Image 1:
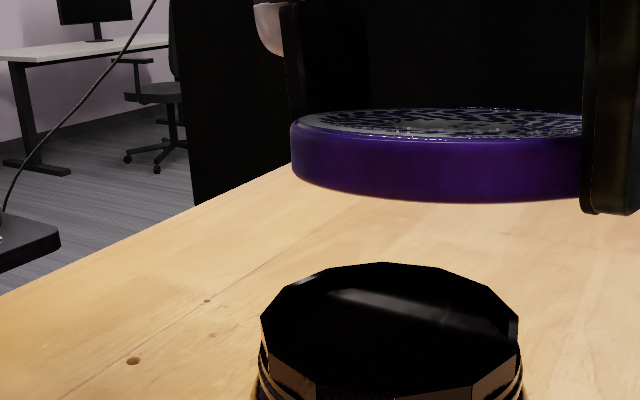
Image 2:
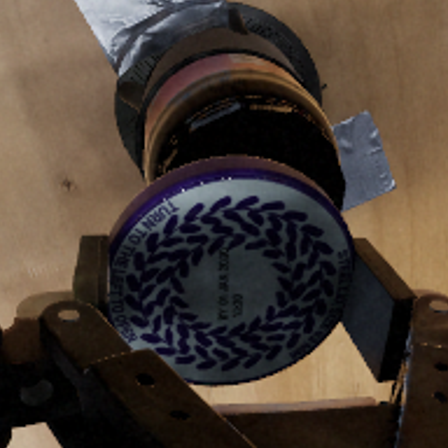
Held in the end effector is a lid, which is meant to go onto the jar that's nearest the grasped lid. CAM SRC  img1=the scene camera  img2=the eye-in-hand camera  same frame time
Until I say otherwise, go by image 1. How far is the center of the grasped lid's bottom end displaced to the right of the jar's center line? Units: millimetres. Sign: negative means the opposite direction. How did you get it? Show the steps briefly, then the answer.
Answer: Leading end at (451,168), jar at (388,315)
Gap along the axis ≈ 36.8 mm
Pushed straight on, it lands at (445,324)
Its miss has a component of 57.3 px to the right
Scale that way ≈ 4.42 px/mm
Offset = 57.3 / 4.42 = 13.0 mm
Answer: 13.0

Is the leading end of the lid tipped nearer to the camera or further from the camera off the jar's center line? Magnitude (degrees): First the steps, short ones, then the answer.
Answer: If it were straight, the lid would be seen about 74° from end-on
It's seen about 80° from end-on
Its rear end leans 80 - 74 = 6° further from the camera, so its leading end points nearer to the camera
Answer: 6 degrees nearer

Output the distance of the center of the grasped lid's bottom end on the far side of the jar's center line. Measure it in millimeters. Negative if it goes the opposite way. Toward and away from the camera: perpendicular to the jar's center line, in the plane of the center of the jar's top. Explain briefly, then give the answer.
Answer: Image 1: leading end at (451,168), jar at (388,315)
Image 2: leading end at (226,270), jar at (254,200)
Let g be the gap along the axis, d the offset away from image 1's camera, and s the offset to the right in image 1
s ≈ 12.9 mm
In image 1 it looks 30.2 mm out along the axis: 0.87 g + 0.5 d - 0.03 s = 30.2
In image 2 it looks 14.6 mm out along the axis: 0.39 g + 0.9 d + 0.2 s = 14.6
Solving: g = 36.6 mm, d = -2.5 mm
Answer: -2.5
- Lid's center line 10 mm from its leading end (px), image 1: (453,119)
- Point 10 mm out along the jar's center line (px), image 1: (388,277)
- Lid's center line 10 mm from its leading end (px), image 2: (232,291)
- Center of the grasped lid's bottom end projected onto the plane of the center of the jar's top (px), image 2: (215,215)
